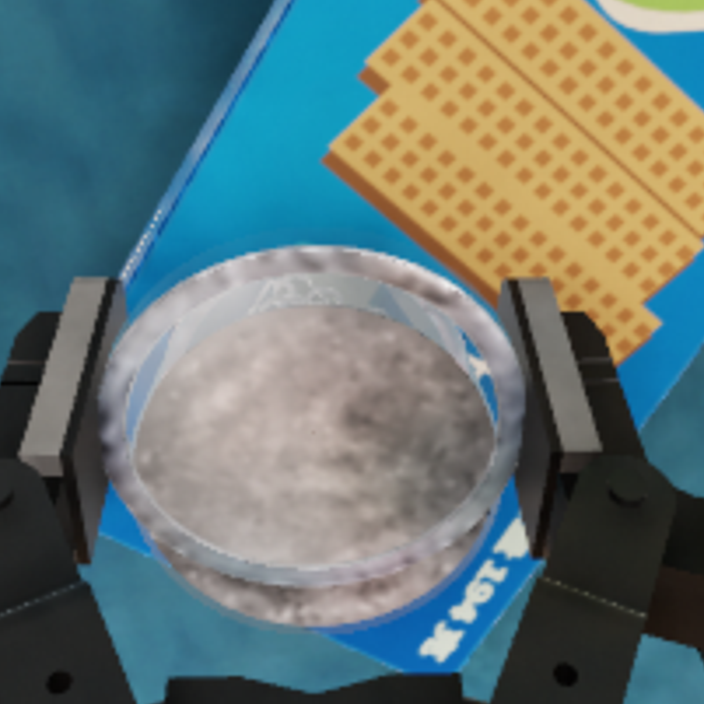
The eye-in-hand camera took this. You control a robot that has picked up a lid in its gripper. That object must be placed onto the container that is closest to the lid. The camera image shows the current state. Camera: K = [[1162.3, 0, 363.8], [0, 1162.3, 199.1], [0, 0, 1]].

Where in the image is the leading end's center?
(313, 405)

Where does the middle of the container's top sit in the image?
(316, 474)

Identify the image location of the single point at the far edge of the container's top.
(316, 631)

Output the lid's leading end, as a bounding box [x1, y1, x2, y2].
[104, 227, 518, 556]

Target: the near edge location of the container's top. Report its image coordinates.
(317, 300)

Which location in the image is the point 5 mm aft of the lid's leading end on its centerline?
(313, 428)

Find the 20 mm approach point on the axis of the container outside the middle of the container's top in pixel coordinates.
(317, 550)

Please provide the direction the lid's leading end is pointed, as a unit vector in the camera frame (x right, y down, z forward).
[-0.06, -0.48, 0.88]

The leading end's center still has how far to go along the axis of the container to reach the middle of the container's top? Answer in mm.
8.0 mm

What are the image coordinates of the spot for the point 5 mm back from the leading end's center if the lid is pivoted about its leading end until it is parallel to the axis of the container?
(313, 422)

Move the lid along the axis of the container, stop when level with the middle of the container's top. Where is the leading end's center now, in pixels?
(313, 380)

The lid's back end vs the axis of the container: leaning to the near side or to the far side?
far side

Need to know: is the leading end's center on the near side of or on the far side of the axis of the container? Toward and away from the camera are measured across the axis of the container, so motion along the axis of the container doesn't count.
near side

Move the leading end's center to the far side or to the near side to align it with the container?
far side
